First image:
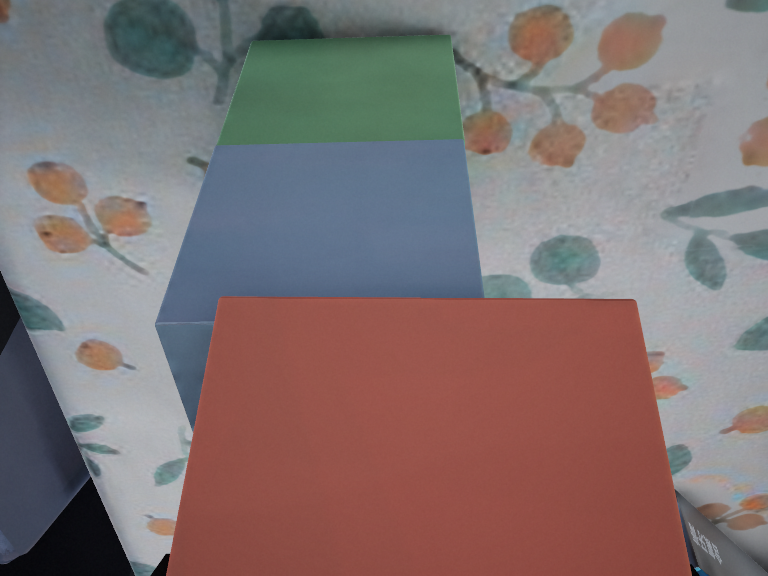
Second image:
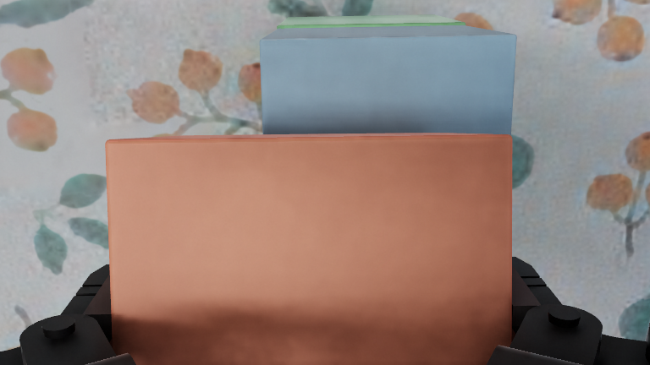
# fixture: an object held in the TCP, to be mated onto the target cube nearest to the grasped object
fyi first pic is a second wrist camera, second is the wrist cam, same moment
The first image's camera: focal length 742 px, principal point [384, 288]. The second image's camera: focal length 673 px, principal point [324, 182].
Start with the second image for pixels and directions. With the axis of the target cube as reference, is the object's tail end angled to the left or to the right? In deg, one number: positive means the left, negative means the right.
-3

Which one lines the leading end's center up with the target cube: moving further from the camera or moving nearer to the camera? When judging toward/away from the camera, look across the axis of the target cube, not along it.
nearer

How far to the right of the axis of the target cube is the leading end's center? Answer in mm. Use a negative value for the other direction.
-23.7

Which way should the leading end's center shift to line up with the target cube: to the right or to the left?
right

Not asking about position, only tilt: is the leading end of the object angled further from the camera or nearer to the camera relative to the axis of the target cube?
further

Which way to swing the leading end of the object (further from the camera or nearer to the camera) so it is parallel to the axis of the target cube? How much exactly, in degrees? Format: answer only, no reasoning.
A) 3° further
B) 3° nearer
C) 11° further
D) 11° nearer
D

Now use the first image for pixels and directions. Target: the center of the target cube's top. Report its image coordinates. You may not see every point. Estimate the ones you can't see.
[333, 424]

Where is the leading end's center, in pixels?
[423, 393]

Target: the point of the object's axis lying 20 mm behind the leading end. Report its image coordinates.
[423, 487]

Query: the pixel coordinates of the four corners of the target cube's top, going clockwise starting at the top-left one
[151, 323], [489, 317], [474, 502], [216, 505]

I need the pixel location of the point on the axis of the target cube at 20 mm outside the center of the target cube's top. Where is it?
[327, 499]

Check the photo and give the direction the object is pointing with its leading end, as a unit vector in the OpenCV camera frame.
[0.03, -0.81, 0.58]

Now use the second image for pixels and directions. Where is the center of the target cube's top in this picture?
[386, 163]

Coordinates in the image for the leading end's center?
[312, 260]

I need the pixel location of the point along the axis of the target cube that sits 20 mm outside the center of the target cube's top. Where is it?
[393, 182]

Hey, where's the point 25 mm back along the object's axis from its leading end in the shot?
[313, 279]

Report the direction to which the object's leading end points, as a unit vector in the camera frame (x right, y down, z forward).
[-0.03, -0.07, 1.00]

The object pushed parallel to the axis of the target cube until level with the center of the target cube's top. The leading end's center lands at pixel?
[313, 246]

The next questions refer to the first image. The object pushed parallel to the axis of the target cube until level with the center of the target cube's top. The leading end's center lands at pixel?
[422, 354]
